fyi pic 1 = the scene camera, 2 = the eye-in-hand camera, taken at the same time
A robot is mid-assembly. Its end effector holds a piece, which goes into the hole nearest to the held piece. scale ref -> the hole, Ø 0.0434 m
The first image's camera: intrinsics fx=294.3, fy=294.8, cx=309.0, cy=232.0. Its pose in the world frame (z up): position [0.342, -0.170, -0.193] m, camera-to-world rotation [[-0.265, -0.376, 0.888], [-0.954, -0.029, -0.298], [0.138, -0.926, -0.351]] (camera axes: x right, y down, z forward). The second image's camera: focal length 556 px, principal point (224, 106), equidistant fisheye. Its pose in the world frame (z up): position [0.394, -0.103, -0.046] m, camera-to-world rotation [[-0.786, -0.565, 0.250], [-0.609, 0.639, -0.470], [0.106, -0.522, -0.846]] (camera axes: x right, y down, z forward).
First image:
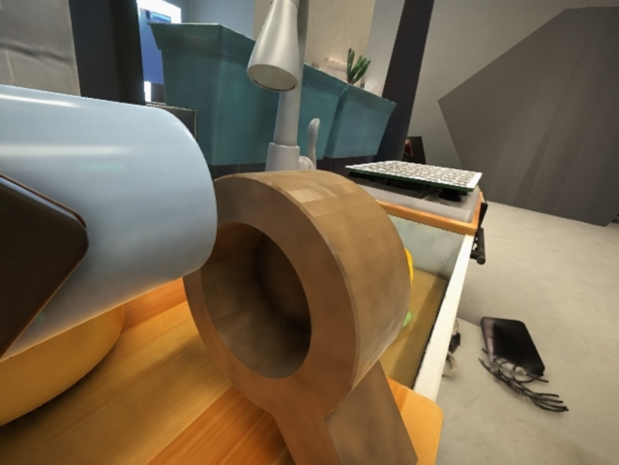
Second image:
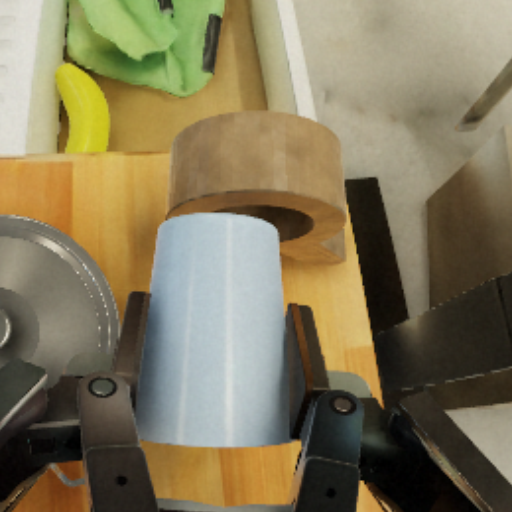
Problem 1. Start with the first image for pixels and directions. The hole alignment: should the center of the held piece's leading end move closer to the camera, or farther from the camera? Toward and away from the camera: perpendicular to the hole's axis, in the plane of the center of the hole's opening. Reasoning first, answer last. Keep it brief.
The first image: leading end at (171, 194), hole at (247, 301)
The second image: leading end at (218, 229), hole at (256, 226)
Let g be the gap along the axis, d the offset away from the first image's camera, and s the offset downward in the first image
s ≈ -31.3 mm
In the first image it looks 5.9 mm out along the axis: 0.83 g + 0.55 d + 0.13 s = 5.9
In the second image it looks -12.1 mm across the axis (right is positive): -0.93 d + 0.36 s = -12.1
Solving: g = 11.4 mm, d = 0.9 mm
Answer: Closer

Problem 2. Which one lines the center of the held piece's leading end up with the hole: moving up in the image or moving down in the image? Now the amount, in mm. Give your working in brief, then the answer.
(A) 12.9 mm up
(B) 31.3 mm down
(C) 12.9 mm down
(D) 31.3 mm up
Leading end at (171, 194), hole at (247, 301)
Gap along the axis ≈ 11.4 mm
Pushed straight in, it lands at (212, 190)
Its miss has a component of 116.6 px up in the image
Scale that way ≈ 3.72 px/mm
Offset = 116.6 / 3.72 = 31.3 mm
Answer: B

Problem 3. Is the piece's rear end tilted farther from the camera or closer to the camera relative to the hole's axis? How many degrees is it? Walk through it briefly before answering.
If it were straight, the piece would be seen about 63° from end-on
It's seen about 64° from end-on
Its rear end leans 64 - 63 = 1° farther from the camera, so its leading end points closer to the camera
Answer: Farther, 1°

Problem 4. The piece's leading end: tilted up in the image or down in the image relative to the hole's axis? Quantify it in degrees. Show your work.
Leading end at (171, 194)
10 mm back along its center line: (126, 201)
If it were straight, that would be at (125, 199)
The difference has a component of 2.0 px down in the image
At about 4.74 px/mm, that's 2.0 / 4.74 = 0.4 mm
Its rear end leans asin(0.4 / 10) = 2° that way, so its leading end points up in the image
Answer: Up, 2°
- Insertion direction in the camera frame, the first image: [0.61, -0.20, 0.77]
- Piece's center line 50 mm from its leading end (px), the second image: (213, 388)
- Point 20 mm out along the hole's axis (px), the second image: (256, 278)
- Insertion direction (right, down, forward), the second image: [0.03, -0.85, 0.53]
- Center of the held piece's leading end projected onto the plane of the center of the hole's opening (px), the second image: (219, 197)

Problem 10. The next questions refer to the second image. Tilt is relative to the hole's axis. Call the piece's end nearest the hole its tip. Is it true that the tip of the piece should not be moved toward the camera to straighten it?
Yes
